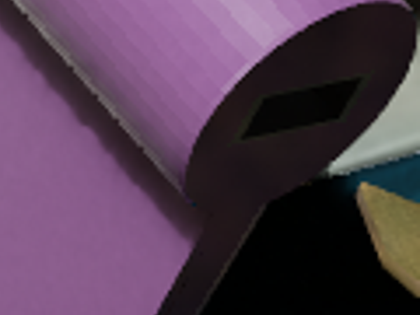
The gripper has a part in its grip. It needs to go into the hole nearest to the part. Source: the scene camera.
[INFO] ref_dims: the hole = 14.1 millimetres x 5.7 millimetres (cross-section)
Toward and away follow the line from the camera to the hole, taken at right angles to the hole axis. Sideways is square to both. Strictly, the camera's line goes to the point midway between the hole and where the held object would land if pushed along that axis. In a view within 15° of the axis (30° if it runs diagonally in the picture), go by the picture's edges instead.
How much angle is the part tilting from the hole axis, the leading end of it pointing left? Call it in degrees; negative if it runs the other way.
6
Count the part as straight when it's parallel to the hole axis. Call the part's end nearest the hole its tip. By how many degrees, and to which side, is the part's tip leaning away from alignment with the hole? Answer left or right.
6 degrees, left
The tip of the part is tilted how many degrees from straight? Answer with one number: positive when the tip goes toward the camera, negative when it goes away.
-3°
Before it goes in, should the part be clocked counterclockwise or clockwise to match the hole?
clockwise
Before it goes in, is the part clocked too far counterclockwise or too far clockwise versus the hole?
counterclockwise
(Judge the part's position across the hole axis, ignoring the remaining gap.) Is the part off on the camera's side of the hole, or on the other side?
the other side
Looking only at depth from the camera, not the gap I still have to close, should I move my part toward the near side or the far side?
Toward the near side.
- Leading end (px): [360, 190]
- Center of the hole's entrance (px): [302, 108]
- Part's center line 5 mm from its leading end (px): [394, 220]
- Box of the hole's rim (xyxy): [240, 76, 363, 140]
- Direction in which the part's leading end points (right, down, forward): [-0.59, -0.59, 0.54]
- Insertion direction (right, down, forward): [-0.54, -0.69, 0.48]
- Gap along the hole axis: 10 mm
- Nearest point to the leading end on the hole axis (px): [363, 177]
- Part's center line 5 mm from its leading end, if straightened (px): [391, 225]
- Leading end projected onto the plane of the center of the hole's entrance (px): [299, 121]
